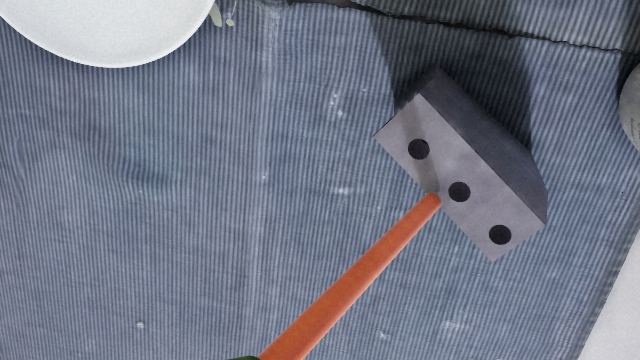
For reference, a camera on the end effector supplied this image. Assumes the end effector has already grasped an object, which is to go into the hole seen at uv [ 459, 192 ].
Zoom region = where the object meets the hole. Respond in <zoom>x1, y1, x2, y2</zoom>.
<zoom>370, 140, 480, 250</zoom>
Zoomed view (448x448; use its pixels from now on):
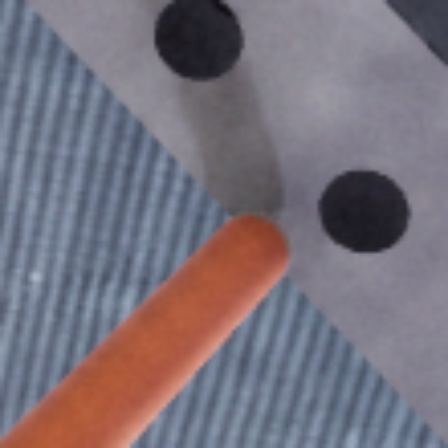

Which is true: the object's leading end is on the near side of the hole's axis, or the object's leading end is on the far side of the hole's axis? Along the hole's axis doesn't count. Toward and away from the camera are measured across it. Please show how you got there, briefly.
Leading end at (255, 247), hole at (363, 211)
Gap along the axis ≈ 3.2 mm
Pushed straight in, it lands at (261, 236)
Its miss has a component of 65.8 px to the far side
Scale that way ≈ 8.42 px/mm
Offset = 65.8 / 8.42 = 7.8 mm
Answer: far side

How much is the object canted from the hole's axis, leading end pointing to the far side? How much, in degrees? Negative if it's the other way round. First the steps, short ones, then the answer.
If it were straight, the object would be seen about 24° from end-on
It's seen about 22° from end-on
Its back end leans 24 - 22 = 2° to the near side, so its leading end points to the far side
Answer: 2

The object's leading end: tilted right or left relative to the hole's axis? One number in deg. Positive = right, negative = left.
6
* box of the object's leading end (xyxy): [218, 210, 293, 283]
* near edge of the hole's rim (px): (382, 173)
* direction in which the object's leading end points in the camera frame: [0.43, -0.25, 0.87]
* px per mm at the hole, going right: 9.4
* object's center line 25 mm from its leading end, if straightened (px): (209, 336)
